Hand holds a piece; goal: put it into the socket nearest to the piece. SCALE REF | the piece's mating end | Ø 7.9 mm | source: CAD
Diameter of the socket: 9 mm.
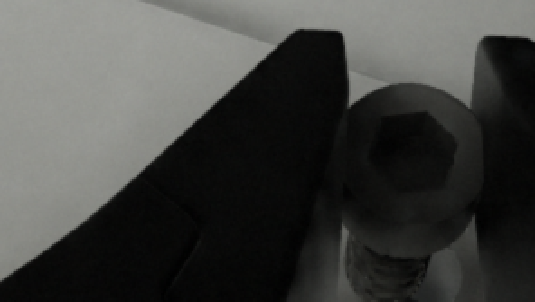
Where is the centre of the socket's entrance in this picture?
(417, 271)
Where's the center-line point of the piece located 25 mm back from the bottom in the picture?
(408, 166)
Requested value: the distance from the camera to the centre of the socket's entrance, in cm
13.9 cm
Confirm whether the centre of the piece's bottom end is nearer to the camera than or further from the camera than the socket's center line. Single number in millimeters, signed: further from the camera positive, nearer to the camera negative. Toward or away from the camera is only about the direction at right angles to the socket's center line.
-5.1
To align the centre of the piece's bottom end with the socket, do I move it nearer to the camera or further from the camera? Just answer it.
further
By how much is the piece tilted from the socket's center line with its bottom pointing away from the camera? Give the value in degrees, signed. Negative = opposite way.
11.0
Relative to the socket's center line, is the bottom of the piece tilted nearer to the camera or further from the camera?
further
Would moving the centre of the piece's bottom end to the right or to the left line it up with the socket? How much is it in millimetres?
right, 3.4 mm
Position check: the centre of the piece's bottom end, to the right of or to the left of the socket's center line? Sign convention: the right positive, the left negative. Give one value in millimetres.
-3.4
